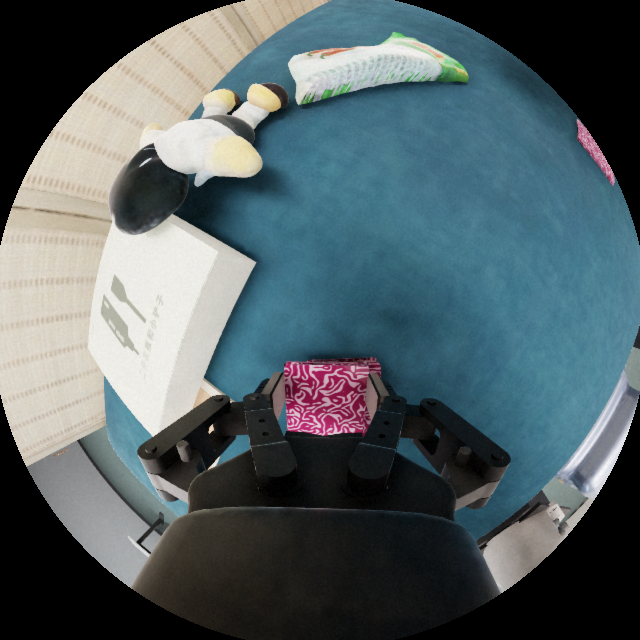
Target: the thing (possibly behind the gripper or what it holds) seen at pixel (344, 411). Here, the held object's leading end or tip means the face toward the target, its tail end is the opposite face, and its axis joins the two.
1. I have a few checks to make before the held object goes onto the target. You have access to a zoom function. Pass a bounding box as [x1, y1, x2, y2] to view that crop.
[210, 310, 410, 510]
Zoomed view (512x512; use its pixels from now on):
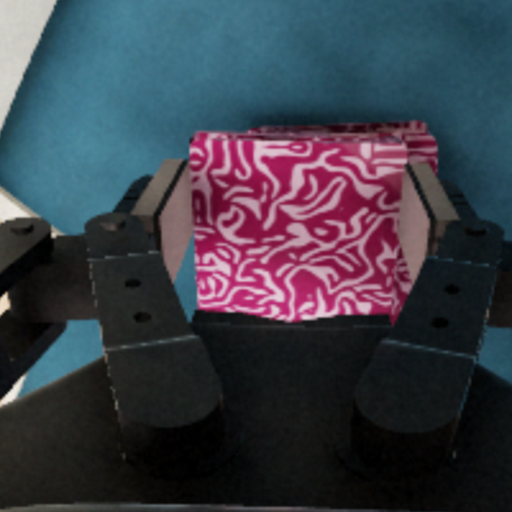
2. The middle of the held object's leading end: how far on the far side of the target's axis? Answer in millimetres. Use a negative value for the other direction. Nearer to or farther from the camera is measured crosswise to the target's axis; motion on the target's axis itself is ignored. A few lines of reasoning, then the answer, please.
Leading end at x=292, y=268, target at x=345, y=260
Gap along the axis ≈ 18.6 mm
Pushed straight on, it lands at x=303, y=238
Its miss has a component of 10.8 px closer to the camera
Scale that way ≈ 2.61 px/mm
Offset = 10.8 / 2.61 = 4.1 mm
So: -4.1
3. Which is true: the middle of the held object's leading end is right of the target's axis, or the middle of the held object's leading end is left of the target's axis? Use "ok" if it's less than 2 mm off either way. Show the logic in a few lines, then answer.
Leading end at x=292, y=268, target at x=345, y=260
Gap along the axis ≈ 18.6 mm
Pushed straight on, it lands at x=303, y=238
Its miss has a component of 45.6 px left
Scale that way ≈ 3.1 px/mm
Offset = 45.6 / 3.1 = 14.7 mm
So: left
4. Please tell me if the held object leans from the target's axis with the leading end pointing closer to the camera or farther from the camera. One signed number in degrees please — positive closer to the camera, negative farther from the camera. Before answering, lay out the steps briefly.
Leading end at x=292, y=268
10 mm back along its center line: x=292, y=288
If it were straight, that would be at x=286, y=286
The difference has a component of 0.7 px farther from the camera
At about 2.84 px/mm, that's 0.7 / 2.84 = 0.2 mm
Its tail end leans asin(0.2 / 10) = 1° that way, so its leading end points closer to the camera
So: 1
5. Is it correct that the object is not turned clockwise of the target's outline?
No
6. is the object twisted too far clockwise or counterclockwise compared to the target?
clockwise
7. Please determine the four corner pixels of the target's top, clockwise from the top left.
x=247, y=133, x=438, y=132, x=428, y=361, x=267, y=355
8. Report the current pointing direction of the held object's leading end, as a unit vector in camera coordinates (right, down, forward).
[0.04, -0.20, 0.98]
